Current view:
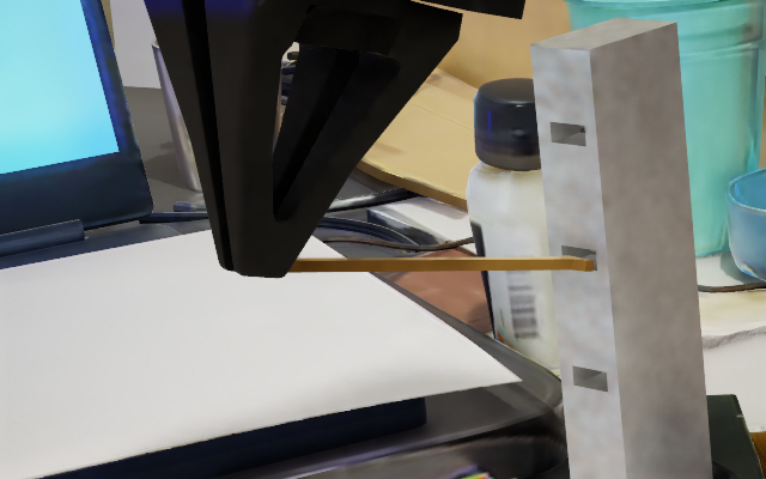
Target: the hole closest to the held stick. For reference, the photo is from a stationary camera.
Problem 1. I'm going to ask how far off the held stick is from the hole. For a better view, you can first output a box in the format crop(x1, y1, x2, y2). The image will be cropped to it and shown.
crop(480, 180, 670, 370)
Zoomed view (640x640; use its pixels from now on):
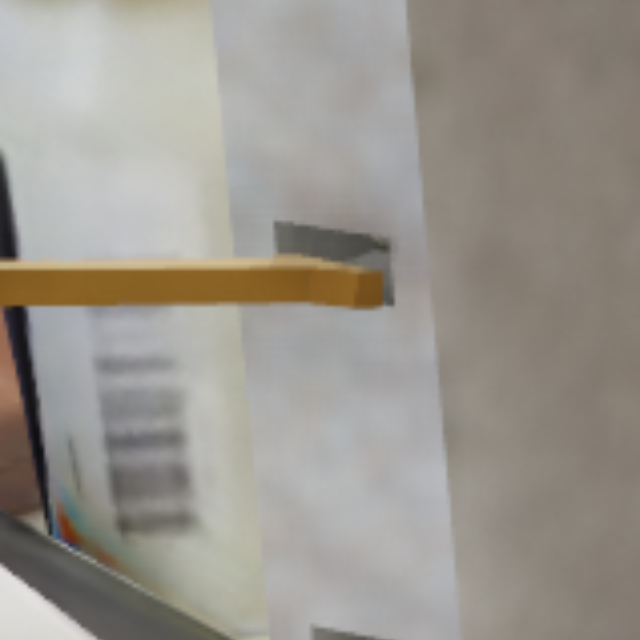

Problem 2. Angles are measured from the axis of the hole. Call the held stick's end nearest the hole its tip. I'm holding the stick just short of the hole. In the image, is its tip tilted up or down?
Down

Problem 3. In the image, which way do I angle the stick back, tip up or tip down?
Tip up

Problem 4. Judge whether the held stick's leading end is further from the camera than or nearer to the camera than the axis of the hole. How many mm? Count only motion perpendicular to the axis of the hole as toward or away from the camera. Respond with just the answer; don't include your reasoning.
Nearer, 3.1 mm

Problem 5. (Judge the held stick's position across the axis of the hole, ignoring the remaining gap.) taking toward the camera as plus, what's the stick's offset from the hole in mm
+3.1 mm

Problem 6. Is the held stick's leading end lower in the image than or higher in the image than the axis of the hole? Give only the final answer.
Lower

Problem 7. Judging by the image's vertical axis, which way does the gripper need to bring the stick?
Up
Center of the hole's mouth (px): [333, 263]
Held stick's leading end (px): [340, 281]
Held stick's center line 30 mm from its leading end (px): [74, 284]
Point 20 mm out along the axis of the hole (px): [169, 327]
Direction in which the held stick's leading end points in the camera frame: [0.76, 0.00, 0.65]
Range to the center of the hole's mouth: 74.4 cm
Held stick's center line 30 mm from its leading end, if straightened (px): [91, 379]
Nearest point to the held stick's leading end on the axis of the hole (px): [308, 272]
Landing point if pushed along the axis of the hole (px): [366, 271]
